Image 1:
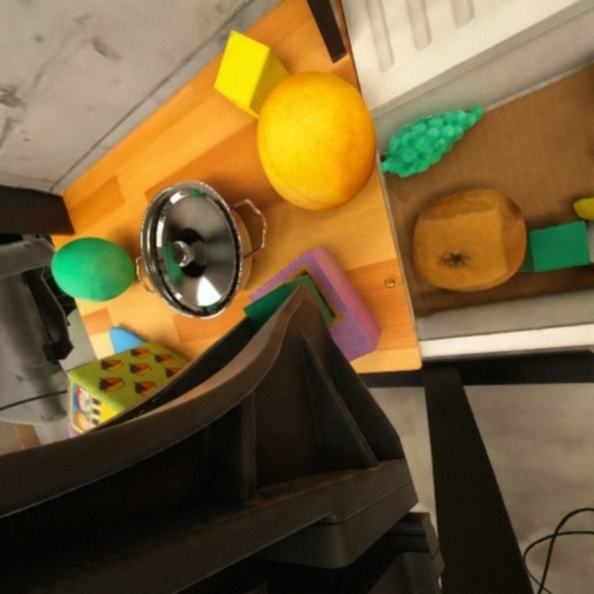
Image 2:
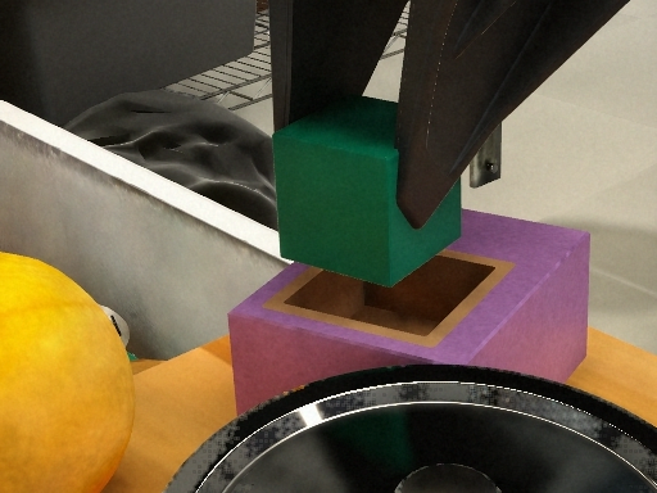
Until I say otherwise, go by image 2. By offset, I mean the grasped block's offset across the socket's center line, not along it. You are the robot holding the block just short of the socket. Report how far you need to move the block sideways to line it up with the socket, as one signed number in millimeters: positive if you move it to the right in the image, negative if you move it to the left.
+4 mm
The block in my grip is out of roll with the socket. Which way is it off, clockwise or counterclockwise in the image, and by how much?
Clockwise, by 5°.
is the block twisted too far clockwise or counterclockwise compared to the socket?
clockwise
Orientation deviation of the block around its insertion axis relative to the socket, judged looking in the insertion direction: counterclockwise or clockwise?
clockwise
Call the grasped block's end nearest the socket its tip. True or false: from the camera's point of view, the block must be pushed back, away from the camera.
False
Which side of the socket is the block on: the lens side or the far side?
the far side
